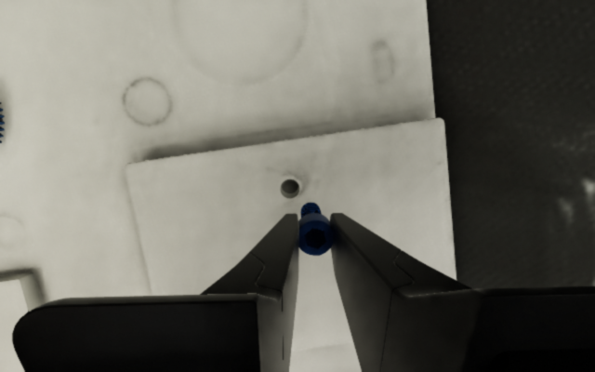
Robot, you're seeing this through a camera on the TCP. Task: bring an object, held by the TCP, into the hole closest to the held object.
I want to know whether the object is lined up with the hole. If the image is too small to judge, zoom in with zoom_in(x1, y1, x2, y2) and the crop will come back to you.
zoom_in(260, 150, 360, 250)
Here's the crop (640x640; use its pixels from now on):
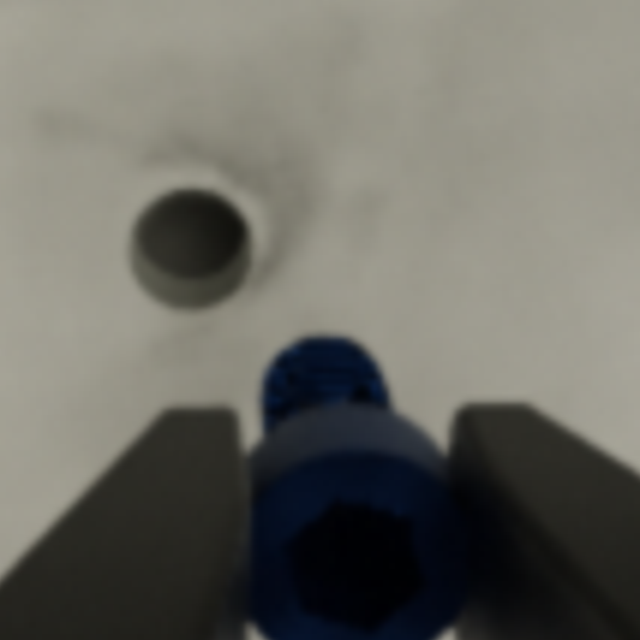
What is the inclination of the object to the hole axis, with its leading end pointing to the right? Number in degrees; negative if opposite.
0.2
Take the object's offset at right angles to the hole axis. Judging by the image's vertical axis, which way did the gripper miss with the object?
Down
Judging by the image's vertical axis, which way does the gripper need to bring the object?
Up
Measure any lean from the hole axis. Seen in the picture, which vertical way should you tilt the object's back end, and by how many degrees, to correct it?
Up, 6.2°
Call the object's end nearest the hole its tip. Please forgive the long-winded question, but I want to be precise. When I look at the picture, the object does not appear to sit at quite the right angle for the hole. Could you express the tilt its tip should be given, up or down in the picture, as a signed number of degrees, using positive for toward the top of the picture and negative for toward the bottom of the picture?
-6.2°
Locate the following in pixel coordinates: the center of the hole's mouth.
(190, 249)
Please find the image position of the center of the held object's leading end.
(322, 392)
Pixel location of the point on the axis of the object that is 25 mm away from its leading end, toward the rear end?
(351, 542)
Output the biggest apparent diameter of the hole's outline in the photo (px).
122 px
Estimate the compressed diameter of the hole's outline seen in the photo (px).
120 px
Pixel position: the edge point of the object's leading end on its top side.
(323, 331)
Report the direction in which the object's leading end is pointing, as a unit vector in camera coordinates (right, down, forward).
[-0.02, -0.24, 0.97]
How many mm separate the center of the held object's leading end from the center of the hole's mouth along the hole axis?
Can't tell exactly when looking along the axis: probably 14 to 30 mm. A look from the side would settle it.
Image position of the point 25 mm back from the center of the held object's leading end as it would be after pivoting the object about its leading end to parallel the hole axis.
(353, 494)
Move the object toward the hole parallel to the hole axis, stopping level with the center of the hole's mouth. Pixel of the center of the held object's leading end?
(306, 338)
